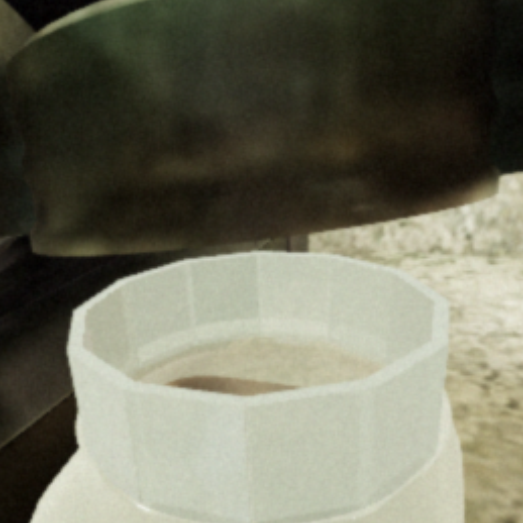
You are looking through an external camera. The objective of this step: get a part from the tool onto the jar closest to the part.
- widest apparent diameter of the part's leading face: 470 px
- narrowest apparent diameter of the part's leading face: 39 px
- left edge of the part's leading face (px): (43, 242)
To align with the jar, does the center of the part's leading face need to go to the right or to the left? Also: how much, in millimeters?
left, 0.8 mm
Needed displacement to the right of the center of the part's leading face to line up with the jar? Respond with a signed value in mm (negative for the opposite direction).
-0.8
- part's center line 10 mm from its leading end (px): (245, 112)
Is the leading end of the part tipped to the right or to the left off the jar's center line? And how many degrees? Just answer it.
right, 4 degrees
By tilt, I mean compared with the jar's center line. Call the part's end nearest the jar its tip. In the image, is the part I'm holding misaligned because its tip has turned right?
Yes
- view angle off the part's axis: 86 degrees
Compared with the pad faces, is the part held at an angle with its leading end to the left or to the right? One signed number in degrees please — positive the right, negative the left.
0
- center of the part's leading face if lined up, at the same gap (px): (249, 221)
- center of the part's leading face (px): (256, 216)
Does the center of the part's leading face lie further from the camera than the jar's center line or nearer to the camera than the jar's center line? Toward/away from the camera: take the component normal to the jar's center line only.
further
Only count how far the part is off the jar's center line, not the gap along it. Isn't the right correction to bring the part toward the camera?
Yes
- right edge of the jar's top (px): (443, 297)
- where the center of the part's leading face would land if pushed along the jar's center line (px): (259, 298)
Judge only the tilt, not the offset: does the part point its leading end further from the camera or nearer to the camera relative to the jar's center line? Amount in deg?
nearer, 9 degrees
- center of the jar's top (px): (252, 305)
